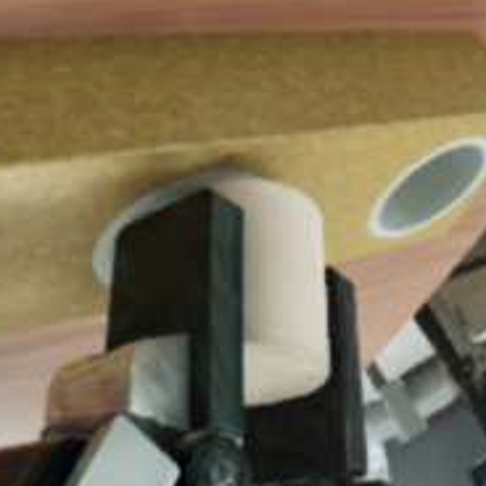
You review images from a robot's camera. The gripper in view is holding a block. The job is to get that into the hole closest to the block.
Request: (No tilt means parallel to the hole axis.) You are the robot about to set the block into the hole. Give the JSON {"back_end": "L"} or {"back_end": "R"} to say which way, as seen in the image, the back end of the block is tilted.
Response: {"back_end": "L"}
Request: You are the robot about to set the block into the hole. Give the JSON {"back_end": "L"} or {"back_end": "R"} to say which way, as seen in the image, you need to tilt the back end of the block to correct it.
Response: {"back_end": "R"}
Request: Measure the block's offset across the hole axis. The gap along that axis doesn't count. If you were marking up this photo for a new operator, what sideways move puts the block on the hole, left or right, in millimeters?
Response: Left, 10.2 mm
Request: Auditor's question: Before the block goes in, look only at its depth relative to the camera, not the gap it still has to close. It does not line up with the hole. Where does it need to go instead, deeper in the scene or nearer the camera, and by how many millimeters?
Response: Deeper in the scene, 6.5 mm
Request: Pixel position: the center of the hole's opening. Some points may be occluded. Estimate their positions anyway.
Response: (185, 235)
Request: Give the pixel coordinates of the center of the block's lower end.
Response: (240, 222)
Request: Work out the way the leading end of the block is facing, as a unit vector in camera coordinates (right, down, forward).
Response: [0.02, -0.78, 0.63]
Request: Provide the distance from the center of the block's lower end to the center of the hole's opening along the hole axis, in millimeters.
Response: 6.6 mm
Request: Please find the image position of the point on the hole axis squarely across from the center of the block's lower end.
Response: (198, 263)
